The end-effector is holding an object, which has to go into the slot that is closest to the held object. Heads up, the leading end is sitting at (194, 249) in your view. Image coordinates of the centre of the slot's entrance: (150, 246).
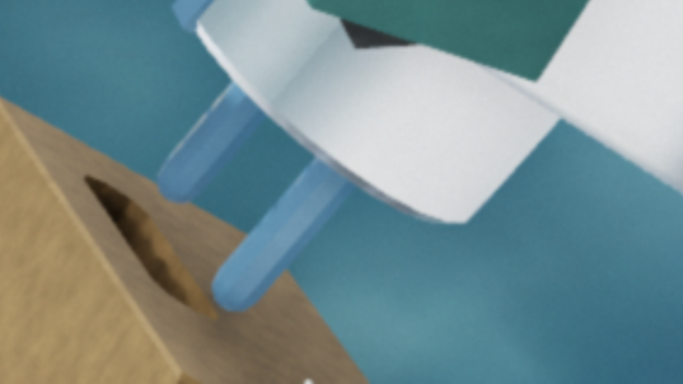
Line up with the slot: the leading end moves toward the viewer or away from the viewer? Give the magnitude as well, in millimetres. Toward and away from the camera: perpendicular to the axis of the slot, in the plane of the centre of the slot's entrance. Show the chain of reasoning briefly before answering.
Leading end at (194, 249), slot at (150, 246)
Gap along the axis ≈ 3.9 mm
Pushed straight in, it lands at (170, 281)
Its miss has a component of 16.4 px toward the viewer
Scale that way ≈ 2.22 px/mm
Offset = 16.4 / 2.22 = 7.4 mm
So: Away, 7.4 mm
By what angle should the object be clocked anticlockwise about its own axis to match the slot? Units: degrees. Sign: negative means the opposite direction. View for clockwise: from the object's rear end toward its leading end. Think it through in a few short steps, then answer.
Across its leading end, its midline runs from (177, 239) to (210, 258)
Matched to the slot, that would run from (177, 238) to (210, 259)
So it's rolled about 2° anticlockwise
So: -2
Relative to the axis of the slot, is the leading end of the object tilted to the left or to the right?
Left
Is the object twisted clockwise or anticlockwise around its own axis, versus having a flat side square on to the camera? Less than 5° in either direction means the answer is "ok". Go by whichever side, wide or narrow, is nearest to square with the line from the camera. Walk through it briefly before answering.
Across its leading end, its midline runs from (177, 239) to (210, 258)
Square to the camera, that would run from (176, 234) to (211, 263)
So it's rolled about 34° anticlockwise
So: Anticlockwise
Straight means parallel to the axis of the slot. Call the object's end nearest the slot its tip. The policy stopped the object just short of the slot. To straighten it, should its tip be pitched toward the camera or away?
Its tip should be pitched toward the camera.
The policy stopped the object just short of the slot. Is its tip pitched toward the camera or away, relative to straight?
Its tip is pitched away from the camera.
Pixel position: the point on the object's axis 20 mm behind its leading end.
(327, 94)
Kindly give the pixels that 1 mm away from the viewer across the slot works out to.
2.2
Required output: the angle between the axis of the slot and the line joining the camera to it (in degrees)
78°
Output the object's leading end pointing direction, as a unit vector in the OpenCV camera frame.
[-0.63, 0.74, 0.22]
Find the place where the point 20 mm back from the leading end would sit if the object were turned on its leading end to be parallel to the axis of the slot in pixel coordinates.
(316, 81)
